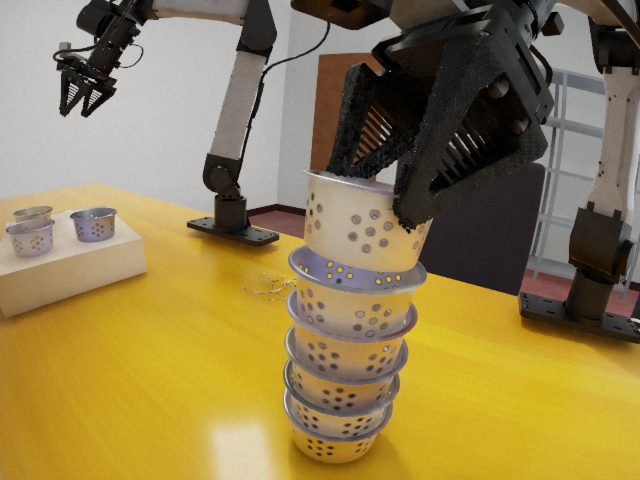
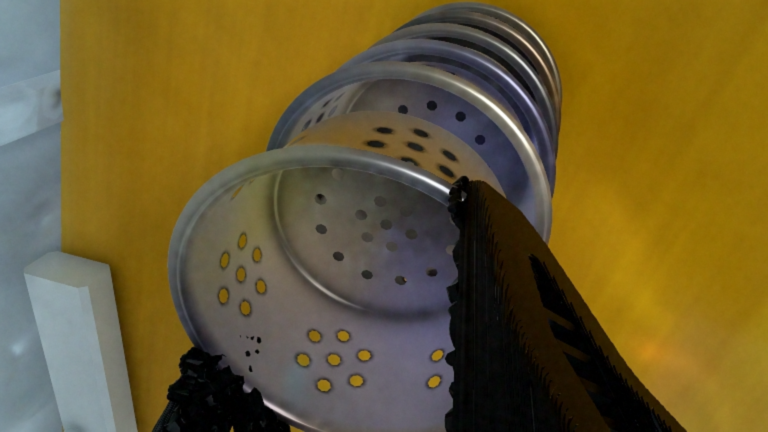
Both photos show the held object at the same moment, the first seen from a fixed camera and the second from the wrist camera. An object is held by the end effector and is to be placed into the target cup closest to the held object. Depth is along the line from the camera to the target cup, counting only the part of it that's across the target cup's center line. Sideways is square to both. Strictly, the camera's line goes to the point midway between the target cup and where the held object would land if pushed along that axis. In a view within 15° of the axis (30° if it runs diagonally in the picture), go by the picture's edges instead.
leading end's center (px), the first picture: (359, 252)
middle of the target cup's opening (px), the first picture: (358, 261)
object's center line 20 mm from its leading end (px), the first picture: (367, 215)
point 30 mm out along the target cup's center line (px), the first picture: (365, 205)
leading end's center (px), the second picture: (386, 223)
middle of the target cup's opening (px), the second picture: (396, 213)
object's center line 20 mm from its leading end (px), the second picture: (366, 274)
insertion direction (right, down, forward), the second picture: [0.28, -0.44, 0.85]
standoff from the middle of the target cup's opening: 5.5 mm
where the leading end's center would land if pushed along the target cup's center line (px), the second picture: (392, 213)
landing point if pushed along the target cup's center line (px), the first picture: (358, 262)
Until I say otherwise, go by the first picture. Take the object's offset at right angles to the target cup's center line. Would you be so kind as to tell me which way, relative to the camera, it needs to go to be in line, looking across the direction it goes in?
Away from the camera
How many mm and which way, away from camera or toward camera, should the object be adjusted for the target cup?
1.0 mm away from the camera.
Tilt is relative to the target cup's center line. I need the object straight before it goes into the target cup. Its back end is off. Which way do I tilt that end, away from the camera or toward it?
Toward the camera.
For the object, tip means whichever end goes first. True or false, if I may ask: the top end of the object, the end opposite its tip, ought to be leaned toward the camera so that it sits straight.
True
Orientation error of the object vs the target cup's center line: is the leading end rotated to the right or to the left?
left
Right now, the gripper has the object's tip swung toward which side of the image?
Left
